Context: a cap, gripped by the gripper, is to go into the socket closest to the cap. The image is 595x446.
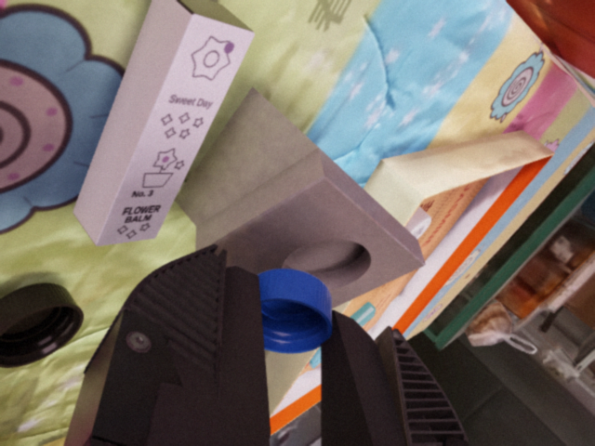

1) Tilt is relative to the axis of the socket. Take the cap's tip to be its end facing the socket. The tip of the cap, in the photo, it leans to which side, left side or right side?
right
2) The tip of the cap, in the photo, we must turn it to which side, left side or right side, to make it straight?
left
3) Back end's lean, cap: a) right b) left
b
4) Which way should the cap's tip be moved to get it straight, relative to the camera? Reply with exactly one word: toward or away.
toward
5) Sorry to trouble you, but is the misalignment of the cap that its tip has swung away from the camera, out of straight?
Yes
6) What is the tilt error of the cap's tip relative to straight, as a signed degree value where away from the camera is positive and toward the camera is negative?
+8°
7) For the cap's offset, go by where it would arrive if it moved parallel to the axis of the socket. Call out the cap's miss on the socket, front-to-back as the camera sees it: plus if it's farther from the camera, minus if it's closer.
-3.4 mm
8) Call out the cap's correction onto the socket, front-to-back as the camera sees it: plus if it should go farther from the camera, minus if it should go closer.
+3.4 mm
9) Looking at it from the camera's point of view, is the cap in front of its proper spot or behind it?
front
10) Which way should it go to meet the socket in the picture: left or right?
Right
